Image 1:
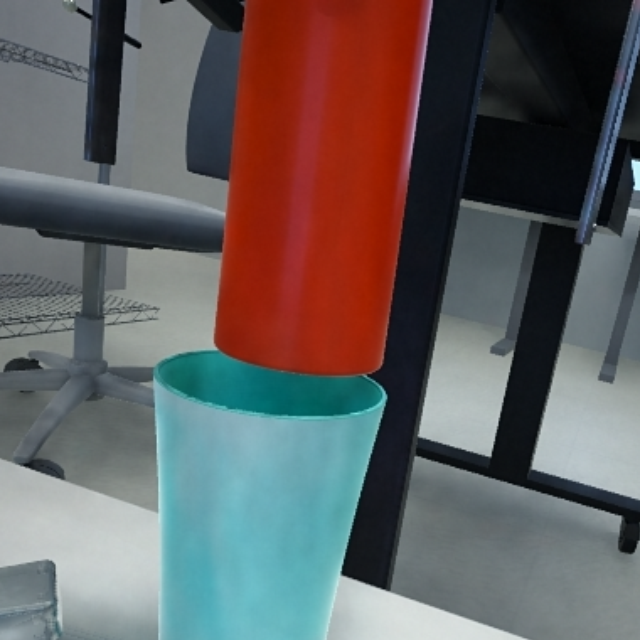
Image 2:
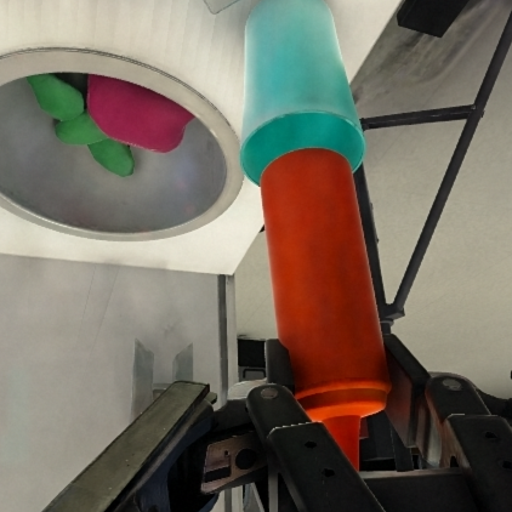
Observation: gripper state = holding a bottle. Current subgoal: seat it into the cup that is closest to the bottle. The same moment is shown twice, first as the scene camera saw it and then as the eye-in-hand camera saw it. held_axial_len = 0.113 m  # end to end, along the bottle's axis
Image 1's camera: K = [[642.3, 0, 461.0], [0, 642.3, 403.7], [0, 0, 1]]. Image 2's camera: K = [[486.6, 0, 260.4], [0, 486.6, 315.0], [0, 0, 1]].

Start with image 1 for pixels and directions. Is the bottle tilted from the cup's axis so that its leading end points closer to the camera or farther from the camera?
Closer
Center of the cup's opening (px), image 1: (276, 379)
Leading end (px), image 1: (300, 356)
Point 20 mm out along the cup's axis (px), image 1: (287, 288)
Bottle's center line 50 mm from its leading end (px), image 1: (330, 111)
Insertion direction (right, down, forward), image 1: [-0.19, 0.94, 0.27]
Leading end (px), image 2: (305, 177)
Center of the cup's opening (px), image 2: (302, 157)
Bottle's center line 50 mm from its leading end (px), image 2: (322, 294)
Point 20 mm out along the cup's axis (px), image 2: (306, 202)
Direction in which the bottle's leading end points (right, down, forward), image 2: [-0.09, -0.93, 0.37]
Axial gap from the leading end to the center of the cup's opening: 5.8 mm
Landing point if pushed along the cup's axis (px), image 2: (303, 164)
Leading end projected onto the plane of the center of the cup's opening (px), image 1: (296, 381)
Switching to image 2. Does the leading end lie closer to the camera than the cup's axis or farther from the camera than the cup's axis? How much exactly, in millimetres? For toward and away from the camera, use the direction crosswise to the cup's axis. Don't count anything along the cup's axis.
Farther, 4.3 mm
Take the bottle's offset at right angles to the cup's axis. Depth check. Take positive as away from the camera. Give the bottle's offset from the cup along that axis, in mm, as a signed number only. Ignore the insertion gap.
+4.3
